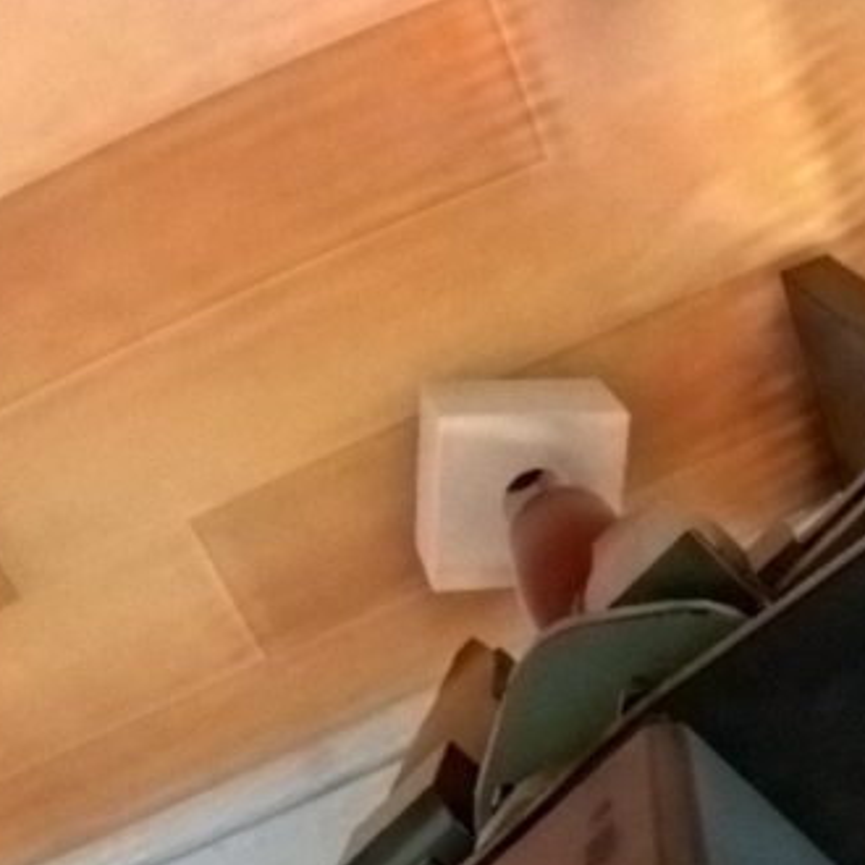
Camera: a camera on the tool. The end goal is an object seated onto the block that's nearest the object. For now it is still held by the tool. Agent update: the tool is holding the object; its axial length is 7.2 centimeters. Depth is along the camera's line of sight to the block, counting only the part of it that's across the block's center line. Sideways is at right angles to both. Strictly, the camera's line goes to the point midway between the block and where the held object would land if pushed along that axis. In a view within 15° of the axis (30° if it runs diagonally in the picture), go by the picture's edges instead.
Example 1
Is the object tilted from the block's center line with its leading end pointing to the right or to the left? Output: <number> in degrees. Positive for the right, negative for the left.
+3
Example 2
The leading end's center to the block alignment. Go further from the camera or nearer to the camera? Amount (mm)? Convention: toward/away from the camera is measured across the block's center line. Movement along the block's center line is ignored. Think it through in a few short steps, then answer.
Leading end at [563, 536], block at [530, 503]
Gap along the axis ≈ 6.6 mm
Pushed straight on, it lands at [551, 518]
Its miss has a component of 23.1 px further from the camera
Scale that way ≈ 5.65 px/mm
Offset = 23.1 / 5.65 = 4.1 mm
So: 4.1 mm nearer
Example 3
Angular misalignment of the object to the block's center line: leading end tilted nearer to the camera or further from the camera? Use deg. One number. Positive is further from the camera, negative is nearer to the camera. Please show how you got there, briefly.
Leading end at [563, 536]
10 mm back along its center line: [575, 564]
If it were straight, that would be at [581, 566]
The difference has a component of 4.6 px nearer to the camera
At about 5.88 px/mm, that's 4.6 / 5.88 = 0.8 mm
Its back end leans asin(0.8 / 10) = 5° that way, so its leading end points further from the camera
So: +5
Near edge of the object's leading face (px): [536, 491]
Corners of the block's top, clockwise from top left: [438, 416], [632, 412], [614, 582], [431, 593]
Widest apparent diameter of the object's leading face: 115 px
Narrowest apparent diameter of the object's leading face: 102 px
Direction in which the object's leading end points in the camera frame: [-0.20, -0.40, 0.89]
